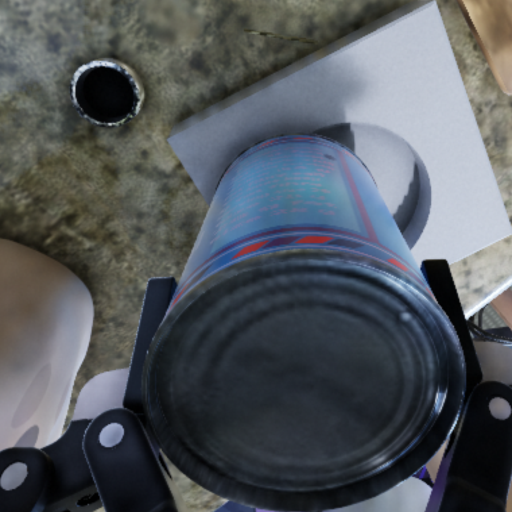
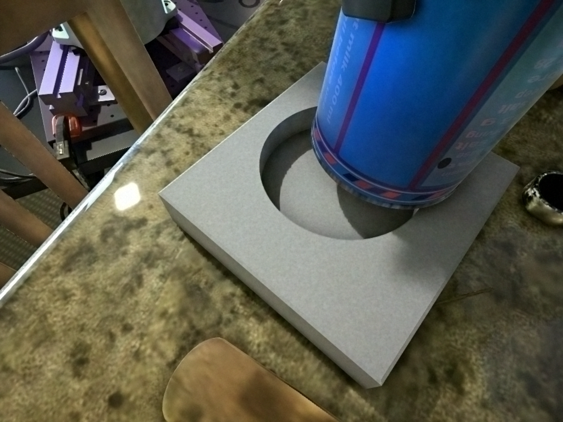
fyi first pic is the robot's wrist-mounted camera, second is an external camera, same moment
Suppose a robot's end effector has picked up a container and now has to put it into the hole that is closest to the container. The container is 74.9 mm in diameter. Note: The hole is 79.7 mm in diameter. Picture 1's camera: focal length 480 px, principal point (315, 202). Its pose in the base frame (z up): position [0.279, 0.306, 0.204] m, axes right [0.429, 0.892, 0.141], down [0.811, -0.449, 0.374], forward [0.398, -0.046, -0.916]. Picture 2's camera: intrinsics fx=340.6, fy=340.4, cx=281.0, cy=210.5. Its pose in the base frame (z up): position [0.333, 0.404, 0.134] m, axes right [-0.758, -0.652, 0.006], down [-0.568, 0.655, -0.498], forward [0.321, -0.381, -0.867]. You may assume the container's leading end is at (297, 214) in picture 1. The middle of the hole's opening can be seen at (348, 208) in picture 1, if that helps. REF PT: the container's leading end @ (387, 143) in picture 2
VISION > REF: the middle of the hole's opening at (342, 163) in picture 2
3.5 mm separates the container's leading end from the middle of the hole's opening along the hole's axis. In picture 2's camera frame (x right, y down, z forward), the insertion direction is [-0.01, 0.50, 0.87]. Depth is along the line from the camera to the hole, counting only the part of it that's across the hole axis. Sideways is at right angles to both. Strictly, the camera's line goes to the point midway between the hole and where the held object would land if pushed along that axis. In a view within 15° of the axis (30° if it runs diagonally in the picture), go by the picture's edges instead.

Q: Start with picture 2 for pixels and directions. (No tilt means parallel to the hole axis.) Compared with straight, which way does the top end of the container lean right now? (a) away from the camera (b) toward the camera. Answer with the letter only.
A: a

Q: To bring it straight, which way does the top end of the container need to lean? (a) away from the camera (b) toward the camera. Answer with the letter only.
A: b

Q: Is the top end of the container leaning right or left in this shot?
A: Right.

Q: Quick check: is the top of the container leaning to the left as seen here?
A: No.

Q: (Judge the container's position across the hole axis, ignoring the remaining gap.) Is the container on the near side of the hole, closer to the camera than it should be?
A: No

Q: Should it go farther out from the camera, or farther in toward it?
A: Farther in toward the camera, 17 mm.

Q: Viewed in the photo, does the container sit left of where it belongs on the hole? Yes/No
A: No
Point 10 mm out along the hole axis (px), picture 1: (352, 216)
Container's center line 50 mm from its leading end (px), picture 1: (300, 269)
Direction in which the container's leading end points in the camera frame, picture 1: [-0.05, -0.36, 0.93]
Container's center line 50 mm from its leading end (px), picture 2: (437, 48)
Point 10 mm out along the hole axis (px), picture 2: (346, 150)
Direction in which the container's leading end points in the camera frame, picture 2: [-0.09, 0.51, 0.85]
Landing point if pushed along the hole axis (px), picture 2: (385, 148)
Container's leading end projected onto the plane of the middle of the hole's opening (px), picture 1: (296, 211)

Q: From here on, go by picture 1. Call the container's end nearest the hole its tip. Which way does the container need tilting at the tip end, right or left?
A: Left

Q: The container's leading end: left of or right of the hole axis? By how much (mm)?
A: Left, 23 mm
